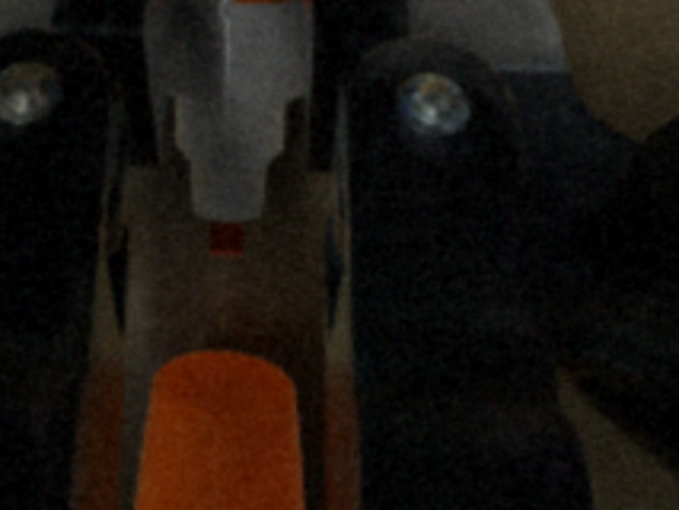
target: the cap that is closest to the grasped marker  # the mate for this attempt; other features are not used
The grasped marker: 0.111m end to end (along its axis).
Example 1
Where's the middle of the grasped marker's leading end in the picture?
(226, 261)

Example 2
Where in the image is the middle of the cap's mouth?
(223, 382)

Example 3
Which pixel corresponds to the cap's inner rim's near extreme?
(222, 413)

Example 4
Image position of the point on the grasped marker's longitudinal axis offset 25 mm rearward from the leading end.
(232, 29)

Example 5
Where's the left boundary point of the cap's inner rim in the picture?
(162, 377)

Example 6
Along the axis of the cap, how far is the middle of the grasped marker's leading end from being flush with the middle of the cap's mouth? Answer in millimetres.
12 mm

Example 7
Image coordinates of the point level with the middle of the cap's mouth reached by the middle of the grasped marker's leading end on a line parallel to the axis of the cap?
(221, 373)

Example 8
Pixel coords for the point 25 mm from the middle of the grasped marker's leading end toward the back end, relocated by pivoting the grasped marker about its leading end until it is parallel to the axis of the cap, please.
(235, 27)

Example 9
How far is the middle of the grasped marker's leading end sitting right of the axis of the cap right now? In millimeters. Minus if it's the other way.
0

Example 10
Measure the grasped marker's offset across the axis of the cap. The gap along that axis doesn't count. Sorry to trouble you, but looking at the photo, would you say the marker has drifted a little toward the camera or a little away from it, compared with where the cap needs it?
away

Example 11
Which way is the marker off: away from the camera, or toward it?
away

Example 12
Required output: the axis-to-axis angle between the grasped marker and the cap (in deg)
2.4°
